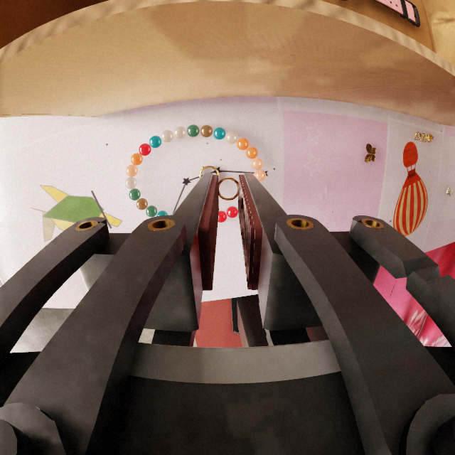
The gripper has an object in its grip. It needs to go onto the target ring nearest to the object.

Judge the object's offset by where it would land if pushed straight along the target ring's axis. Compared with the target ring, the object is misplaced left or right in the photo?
Right
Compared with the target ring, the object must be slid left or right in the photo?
Left
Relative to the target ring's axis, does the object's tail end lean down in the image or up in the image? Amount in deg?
Hard to tell from this view: probably between 55.0 deg up and 5.0 deg down. A closer look or another angle would help.
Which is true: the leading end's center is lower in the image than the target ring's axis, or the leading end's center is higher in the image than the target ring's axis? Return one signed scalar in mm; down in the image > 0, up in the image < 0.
3.8
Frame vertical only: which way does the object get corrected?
Toward the top
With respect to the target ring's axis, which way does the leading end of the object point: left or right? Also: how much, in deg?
Hard to tell from this view: somewhere between 34.0 deg left and 25.0 deg right. A closer look or another angle would help.
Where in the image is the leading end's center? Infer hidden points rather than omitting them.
[229, 188]
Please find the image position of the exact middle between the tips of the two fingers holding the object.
[228, 194]
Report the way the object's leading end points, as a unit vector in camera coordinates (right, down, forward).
[0.00, -0.18, 0.98]
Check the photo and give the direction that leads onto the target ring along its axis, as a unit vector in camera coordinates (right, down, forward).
[-0.13, -0.40, 0.90]
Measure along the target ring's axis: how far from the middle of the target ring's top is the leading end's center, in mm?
Unclear when looking along the axis: about 15 to 30 mm. A look from the side would help.
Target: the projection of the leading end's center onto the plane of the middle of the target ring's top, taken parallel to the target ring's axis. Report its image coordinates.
[224, 180]
